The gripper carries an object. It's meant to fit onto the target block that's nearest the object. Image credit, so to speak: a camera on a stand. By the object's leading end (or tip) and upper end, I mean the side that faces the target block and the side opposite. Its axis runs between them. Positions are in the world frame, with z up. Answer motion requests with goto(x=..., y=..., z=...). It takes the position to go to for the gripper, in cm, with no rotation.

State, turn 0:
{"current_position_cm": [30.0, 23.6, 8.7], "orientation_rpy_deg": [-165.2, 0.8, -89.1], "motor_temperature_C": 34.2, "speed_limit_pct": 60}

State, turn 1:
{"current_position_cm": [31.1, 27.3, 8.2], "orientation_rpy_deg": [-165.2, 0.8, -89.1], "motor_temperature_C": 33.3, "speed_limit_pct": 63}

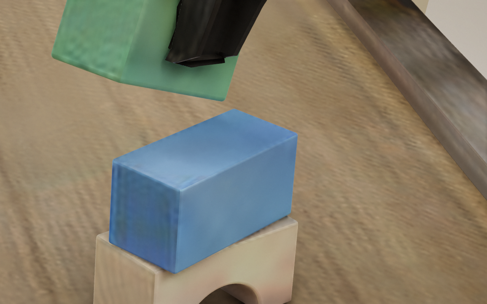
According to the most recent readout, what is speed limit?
63%
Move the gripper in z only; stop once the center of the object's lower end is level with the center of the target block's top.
goto(x=31.1, y=27.3, z=6.6)
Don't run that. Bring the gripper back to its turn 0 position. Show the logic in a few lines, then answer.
Now at [31.1, 27.3, 8.2]
Move by [-1.1, -3.7, 0.5]
x: 31.1 - 1.1 = 30.0
y: 27.3 - 3.7 = 23.6
z: 8.2 + 0.5 = 8.7
So: goto(x=30.0, y=23.6, z=8.7)
